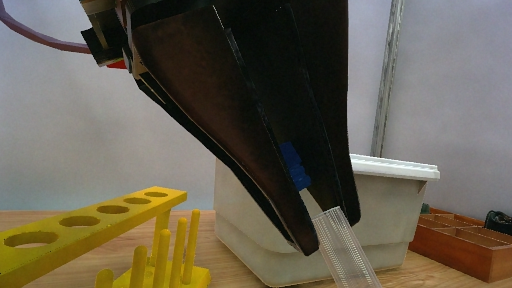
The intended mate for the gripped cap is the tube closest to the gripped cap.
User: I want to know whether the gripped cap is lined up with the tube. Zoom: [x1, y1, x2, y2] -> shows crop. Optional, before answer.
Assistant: [270, 160, 370, 260]
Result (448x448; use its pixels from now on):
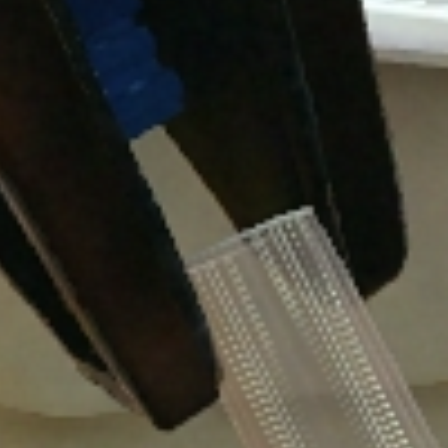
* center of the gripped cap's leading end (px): (133, 137)
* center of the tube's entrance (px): (238, 242)
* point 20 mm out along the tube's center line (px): (121, 7)
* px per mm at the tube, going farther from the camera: 1.2
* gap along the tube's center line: 10.6 mm
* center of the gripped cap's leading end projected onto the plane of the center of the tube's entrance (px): (194, 265)
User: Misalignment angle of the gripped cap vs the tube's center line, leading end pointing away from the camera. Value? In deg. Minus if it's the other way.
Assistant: 12
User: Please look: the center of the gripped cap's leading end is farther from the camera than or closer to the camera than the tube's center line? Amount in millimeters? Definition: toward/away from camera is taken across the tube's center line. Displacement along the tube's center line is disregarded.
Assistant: Hard to tell from this view: probably between 7.0 mm closer and 9.0 mm farther. A closer look or another angle would help.
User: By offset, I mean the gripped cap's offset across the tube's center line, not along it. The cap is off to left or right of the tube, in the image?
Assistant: Left
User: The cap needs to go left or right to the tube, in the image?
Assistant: Right
